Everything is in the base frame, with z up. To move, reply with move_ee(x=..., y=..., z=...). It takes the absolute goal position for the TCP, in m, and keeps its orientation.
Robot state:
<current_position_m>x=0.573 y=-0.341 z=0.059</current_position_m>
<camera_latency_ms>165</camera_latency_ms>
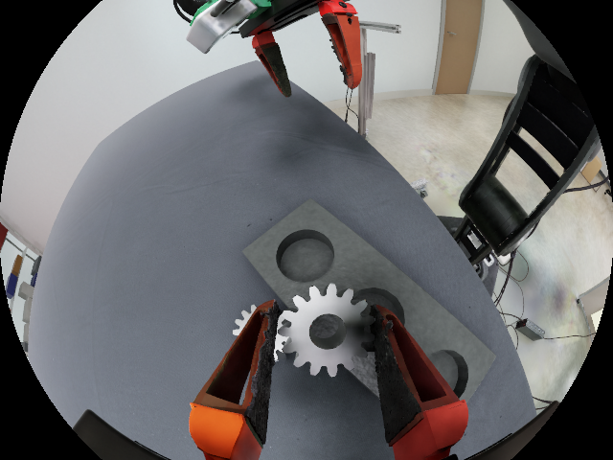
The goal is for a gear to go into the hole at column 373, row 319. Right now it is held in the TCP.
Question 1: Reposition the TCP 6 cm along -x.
move_ee(x=0.513, y=-0.341, z=0.059)
